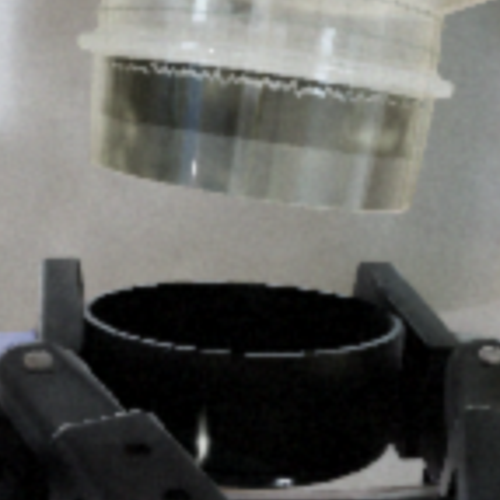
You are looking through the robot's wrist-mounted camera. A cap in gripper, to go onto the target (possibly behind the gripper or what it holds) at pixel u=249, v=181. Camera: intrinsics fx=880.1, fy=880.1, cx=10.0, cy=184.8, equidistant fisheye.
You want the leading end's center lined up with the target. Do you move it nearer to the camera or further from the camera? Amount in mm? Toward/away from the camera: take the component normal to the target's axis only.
Unclear from this view: probably between 27.0 mm nearer and 4.0 mm nearer. A closer look or another angle would help.

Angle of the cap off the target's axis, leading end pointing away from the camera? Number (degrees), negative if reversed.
1

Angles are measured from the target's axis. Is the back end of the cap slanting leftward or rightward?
It slants rightward.

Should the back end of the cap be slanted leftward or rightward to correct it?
It should be slanted leftward.

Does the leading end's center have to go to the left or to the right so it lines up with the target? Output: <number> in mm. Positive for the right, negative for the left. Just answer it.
-2.0

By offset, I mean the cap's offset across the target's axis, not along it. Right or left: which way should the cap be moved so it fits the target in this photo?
left

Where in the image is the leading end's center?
(242, 311)

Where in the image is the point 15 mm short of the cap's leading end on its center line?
(235, 397)

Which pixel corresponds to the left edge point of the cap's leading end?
(82, 301)

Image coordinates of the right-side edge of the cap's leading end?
(403, 319)

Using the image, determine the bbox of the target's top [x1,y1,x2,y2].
[88, 156, 410, 213]

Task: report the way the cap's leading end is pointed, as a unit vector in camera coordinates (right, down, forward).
[0.02, -1.00, -0.08]

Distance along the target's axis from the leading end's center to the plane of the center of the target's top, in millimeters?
22.8 mm

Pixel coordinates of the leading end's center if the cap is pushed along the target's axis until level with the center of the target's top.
(263, 176)

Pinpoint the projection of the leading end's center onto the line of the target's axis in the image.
(226, 329)

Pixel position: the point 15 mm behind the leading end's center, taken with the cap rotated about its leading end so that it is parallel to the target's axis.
(226, 396)

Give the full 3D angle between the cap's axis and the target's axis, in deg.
6
